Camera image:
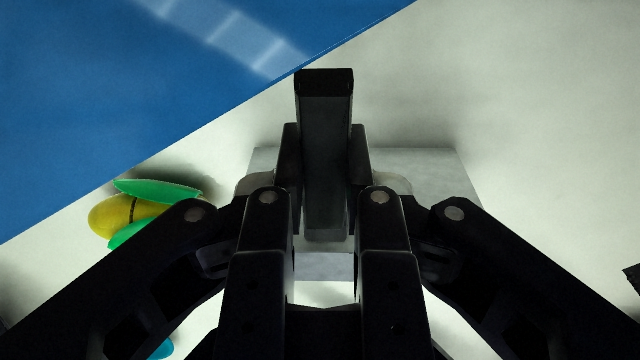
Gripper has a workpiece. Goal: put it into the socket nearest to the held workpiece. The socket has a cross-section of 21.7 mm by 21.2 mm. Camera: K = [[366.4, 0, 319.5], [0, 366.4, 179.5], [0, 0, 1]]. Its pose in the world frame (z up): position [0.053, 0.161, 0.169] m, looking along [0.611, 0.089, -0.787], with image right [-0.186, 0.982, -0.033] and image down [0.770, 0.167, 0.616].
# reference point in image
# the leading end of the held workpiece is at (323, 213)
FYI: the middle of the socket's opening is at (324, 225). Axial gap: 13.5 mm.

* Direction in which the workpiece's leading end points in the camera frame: [0.01, 0.66, 0.75]

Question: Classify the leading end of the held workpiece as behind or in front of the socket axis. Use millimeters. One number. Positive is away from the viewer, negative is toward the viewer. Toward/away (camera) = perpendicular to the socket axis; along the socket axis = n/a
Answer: -6

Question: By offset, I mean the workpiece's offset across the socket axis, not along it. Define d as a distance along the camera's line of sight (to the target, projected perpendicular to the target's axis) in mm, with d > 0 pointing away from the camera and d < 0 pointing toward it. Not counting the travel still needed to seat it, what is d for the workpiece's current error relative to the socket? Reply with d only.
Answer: -6
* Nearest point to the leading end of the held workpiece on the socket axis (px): (324, 204)

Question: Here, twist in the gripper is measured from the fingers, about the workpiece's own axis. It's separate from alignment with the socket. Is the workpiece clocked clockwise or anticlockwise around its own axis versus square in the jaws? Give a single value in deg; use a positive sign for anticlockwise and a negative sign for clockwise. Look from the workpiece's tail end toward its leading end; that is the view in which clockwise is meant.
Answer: 0

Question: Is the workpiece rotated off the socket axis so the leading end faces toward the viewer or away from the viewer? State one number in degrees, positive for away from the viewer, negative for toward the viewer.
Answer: 11

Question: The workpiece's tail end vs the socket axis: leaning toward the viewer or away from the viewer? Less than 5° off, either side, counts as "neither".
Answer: Toward
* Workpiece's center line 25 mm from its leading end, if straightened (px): (323, 167)
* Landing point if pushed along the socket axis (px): (323, 234)

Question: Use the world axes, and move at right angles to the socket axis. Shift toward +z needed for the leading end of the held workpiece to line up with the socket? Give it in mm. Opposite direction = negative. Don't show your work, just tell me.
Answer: -6

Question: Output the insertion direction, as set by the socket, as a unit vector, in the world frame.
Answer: [0.98, 0.20, 0.00]

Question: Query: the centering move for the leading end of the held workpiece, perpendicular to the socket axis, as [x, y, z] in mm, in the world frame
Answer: [-0.1, 0.4, -6.0]
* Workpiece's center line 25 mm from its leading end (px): (323, 175)
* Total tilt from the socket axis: 11°
